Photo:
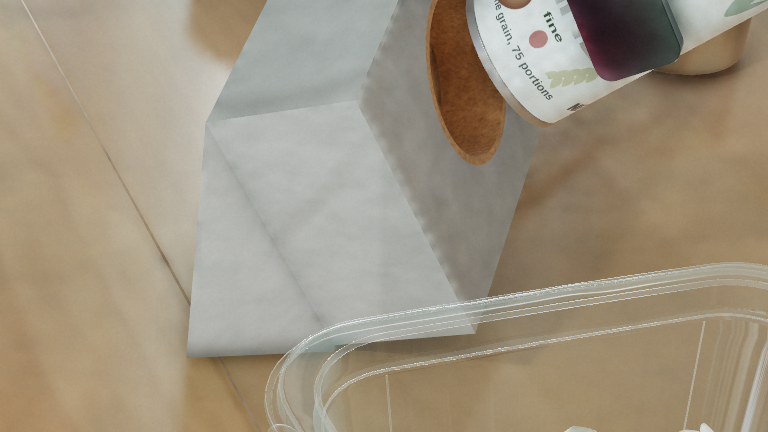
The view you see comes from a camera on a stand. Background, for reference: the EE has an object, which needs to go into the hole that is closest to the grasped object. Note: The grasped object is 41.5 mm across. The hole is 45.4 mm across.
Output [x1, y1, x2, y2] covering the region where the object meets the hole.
[390, 0, 640, 250]
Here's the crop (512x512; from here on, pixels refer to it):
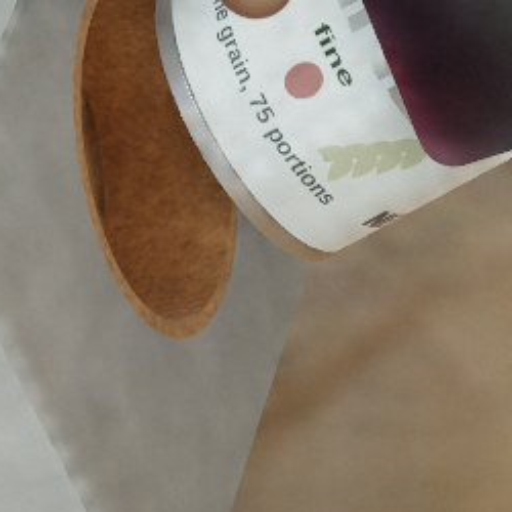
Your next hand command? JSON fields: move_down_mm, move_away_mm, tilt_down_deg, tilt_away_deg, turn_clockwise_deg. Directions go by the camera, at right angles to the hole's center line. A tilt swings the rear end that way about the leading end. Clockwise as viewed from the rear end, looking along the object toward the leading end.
{"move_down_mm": 1.8, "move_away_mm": -3.3, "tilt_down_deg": 19, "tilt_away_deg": 0, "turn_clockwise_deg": 0}
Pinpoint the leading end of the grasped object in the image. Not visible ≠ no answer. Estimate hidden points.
[248, 118]
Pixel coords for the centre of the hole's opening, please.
[159, 146]
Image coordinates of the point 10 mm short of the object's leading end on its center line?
[312, 82]
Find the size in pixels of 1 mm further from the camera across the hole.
3.2
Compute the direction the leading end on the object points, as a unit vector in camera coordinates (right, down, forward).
[-0.79, 0.42, 0.45]
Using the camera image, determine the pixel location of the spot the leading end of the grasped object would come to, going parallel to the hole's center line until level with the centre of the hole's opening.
[167, 131]
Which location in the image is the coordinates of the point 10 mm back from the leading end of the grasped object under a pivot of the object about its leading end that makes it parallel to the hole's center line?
[320, 107]
